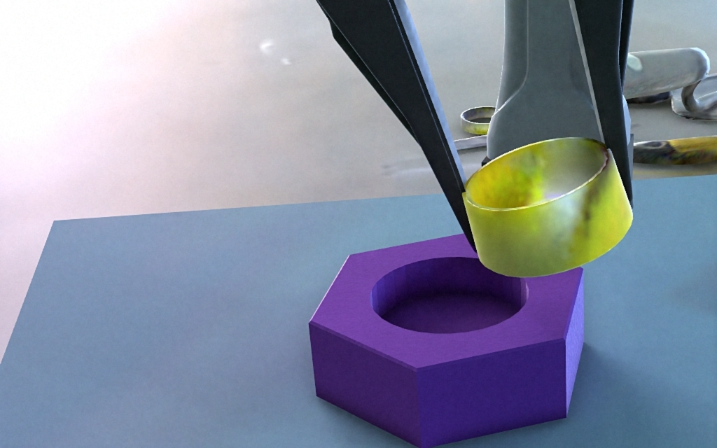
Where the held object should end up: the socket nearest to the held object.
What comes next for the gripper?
Swing the held object's rear end 14 degrees right, pivoting on its bottom. Shift the held object 27 mm left and 1 mm away from the camera. Then push it straight in.
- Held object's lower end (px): (555, 236)
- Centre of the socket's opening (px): (448, 293)
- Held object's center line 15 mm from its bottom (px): (538, 183)
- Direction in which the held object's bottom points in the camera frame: [0.32, 0.86, 0.40]
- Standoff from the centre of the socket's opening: 15 mm
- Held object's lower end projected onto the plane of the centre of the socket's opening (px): (556, 292)
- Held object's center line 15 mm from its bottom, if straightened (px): (554, 180)
